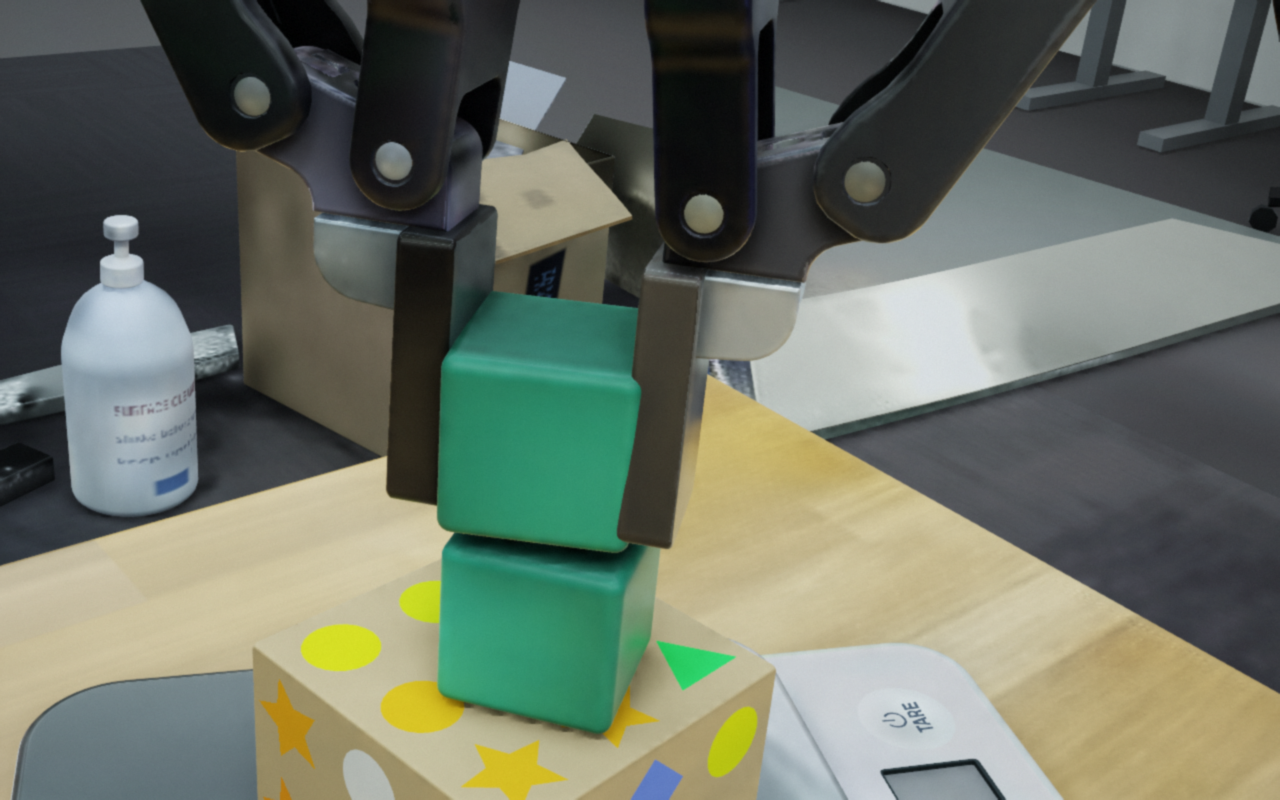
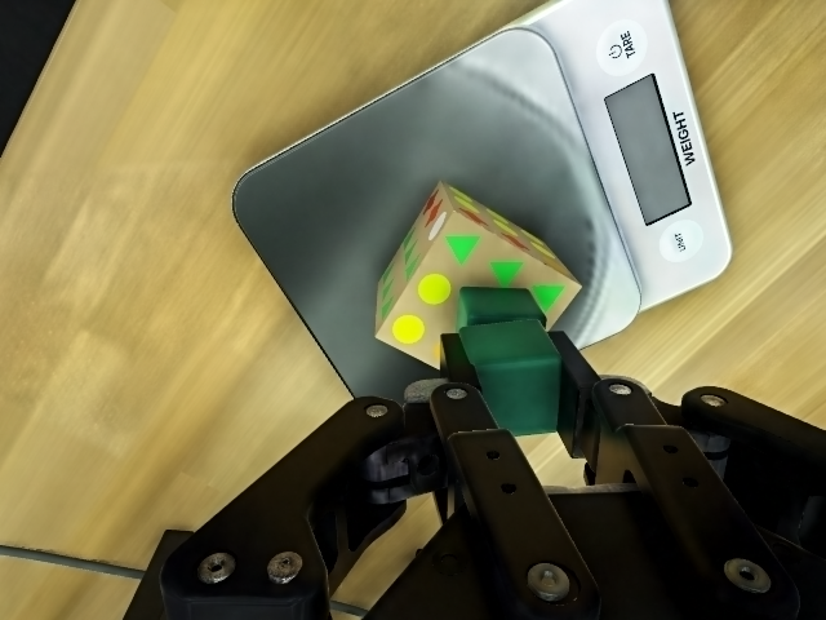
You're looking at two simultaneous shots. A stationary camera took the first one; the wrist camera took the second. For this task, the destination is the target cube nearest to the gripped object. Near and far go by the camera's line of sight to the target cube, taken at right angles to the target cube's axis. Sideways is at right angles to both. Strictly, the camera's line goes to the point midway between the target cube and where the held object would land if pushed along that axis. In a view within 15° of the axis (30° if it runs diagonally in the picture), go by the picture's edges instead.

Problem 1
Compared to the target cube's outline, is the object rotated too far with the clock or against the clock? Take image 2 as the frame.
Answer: against

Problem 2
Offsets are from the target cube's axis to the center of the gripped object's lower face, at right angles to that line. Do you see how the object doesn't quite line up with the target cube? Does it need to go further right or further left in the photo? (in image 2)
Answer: It needs to go further right.

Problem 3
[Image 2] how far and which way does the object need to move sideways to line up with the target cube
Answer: 1.9 mm right

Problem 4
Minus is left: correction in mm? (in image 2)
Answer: 1.9 mm

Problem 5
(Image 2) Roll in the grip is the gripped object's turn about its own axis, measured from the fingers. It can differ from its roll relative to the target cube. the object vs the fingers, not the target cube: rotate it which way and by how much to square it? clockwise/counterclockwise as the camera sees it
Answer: clockwise, 5°

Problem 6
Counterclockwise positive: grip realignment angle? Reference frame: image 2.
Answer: -5°

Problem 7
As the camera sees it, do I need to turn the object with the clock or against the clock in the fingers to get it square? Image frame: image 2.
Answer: with
